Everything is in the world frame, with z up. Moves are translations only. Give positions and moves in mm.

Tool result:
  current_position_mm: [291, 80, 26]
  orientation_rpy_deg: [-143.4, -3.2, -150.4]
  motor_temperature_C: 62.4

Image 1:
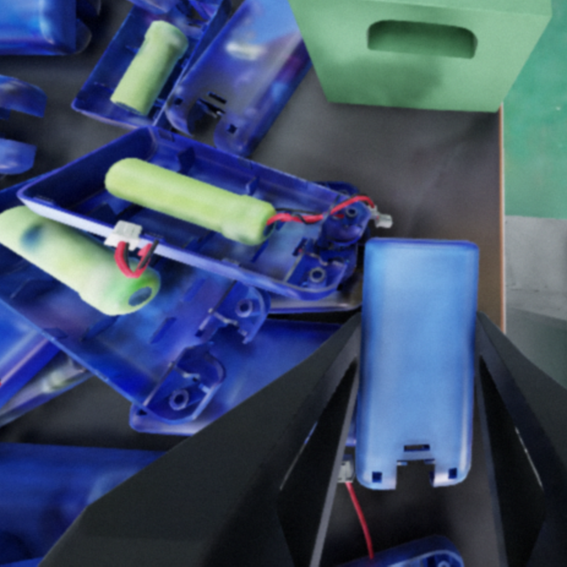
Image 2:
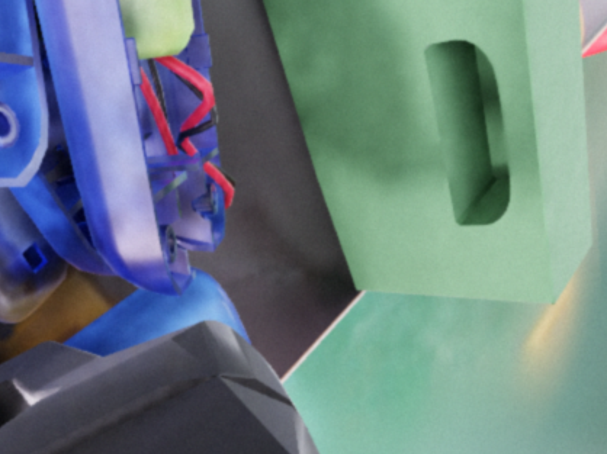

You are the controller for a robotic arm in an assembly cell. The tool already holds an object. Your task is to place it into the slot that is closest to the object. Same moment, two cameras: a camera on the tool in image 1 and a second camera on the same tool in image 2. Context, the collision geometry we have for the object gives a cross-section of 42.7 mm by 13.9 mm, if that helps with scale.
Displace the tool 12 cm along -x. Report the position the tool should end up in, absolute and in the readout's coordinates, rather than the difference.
[171, 80, 26]
